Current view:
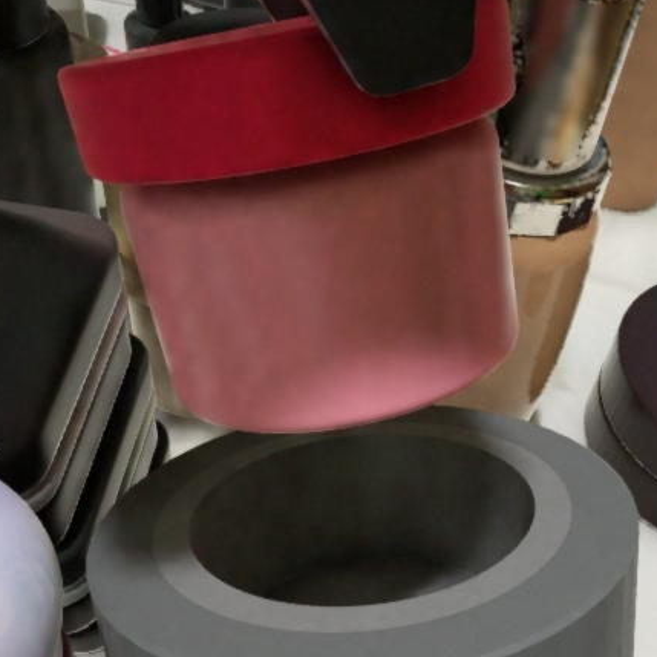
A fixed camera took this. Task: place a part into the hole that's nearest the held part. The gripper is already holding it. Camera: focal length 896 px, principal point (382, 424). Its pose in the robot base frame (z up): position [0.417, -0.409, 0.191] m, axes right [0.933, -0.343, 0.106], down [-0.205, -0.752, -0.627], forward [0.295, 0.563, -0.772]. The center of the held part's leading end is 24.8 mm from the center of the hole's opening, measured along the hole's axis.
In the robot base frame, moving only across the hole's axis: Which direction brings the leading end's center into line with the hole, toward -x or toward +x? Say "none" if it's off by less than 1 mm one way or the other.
none
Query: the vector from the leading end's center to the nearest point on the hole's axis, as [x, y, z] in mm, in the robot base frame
[0.2, 0.6, -0.3]
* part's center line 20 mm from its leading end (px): (319, 218)
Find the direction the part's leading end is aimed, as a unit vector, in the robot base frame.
[0.10, -0.48, -0.87]
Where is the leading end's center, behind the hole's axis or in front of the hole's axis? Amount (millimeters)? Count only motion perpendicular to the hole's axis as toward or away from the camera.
0.7 mm in front
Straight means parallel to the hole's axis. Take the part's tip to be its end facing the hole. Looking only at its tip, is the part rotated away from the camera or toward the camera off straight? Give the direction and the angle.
Away from the camera, 2°
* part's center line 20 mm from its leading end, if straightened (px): (333, 215)
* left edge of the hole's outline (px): (189, 522)
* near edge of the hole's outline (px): (370, 604)
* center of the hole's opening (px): (361, 505)
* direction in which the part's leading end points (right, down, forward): [0.17, 0.88, 0.44]
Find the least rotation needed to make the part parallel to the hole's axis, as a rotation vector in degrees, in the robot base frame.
[-1, 5, -3]
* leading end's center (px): (347, 355)
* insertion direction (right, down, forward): [0.07, 0.91, 0.40]
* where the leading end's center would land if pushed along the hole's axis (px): (361, 507)
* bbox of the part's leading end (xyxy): [177, 295, 519, 437]
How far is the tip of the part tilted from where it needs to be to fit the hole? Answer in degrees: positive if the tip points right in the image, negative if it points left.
+5°
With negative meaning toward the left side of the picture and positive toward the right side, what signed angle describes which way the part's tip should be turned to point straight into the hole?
-5°
